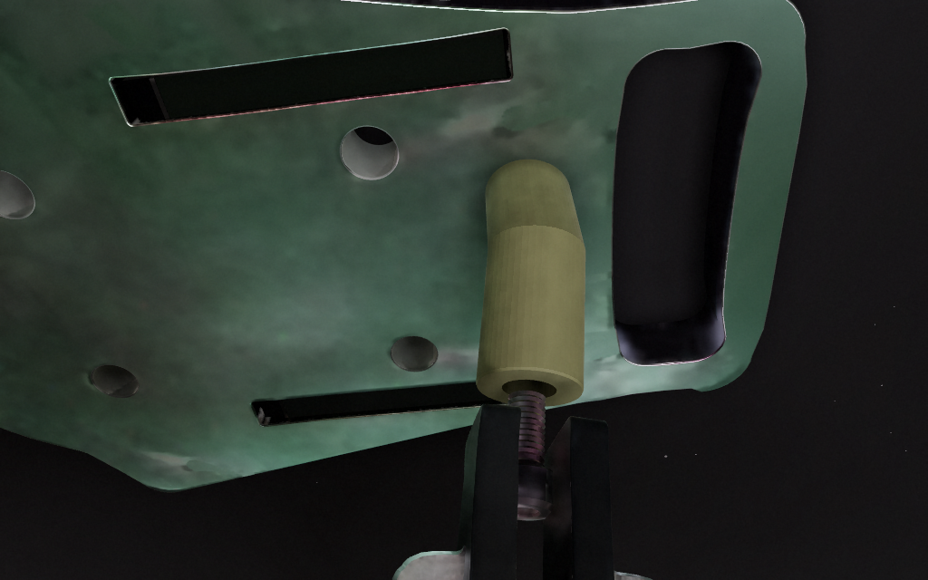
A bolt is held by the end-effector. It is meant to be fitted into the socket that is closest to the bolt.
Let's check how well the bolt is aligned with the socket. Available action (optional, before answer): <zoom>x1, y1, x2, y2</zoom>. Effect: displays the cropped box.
<zoom>430, 280, 680, 530</zoom>
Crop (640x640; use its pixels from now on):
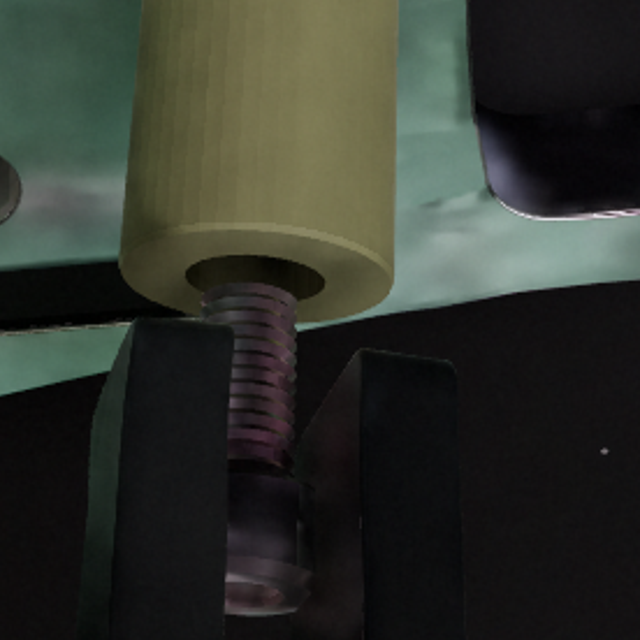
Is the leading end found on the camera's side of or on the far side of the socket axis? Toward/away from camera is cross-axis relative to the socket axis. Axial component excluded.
Camera's side
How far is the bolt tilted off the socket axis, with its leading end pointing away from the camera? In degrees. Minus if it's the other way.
5.1
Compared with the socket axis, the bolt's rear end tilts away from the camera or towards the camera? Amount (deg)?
Towards, 5.1°
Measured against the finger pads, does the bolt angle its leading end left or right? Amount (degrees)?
Right, 0.7°
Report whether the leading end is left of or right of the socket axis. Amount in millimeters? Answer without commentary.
0 mm
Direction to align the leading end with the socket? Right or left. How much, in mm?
0 mm
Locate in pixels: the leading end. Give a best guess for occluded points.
(248, 303)
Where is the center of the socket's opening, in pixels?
(254, 280)
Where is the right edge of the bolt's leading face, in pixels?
(297, 305)
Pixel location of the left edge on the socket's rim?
(184, 275)
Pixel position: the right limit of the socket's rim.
(325, 284)
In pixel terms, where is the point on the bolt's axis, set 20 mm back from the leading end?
(240, 547)
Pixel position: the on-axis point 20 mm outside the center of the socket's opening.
(242, 520)
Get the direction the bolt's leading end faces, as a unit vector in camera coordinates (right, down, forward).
[0.08, -0.84, 0.54]
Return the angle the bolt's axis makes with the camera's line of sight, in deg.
65.7°
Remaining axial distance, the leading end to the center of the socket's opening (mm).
3 mm
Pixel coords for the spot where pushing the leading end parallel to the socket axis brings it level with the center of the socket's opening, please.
(251, 264)
